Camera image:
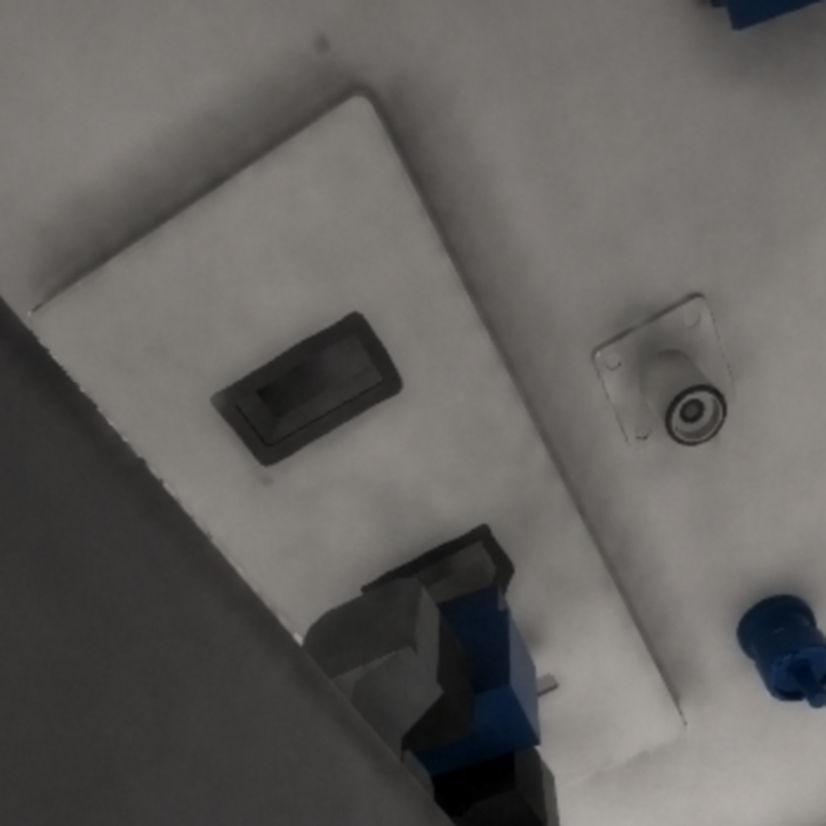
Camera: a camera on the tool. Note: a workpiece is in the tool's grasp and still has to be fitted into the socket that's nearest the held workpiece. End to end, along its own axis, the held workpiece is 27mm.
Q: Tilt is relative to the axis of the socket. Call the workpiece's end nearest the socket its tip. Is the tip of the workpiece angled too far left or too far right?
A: Too far right

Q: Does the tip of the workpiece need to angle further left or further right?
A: Further left

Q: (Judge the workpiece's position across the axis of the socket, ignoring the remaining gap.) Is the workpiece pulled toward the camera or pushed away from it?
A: pushed

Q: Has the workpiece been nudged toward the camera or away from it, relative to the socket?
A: Away from it

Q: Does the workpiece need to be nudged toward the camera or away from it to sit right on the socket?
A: Toward it

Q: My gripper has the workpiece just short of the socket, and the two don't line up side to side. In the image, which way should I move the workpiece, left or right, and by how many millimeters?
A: Left, 1.8 mm

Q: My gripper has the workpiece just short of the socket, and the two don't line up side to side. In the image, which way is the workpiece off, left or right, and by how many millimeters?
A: Right, 1.8 mm

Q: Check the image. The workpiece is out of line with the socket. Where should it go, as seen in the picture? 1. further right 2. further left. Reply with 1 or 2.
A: 2
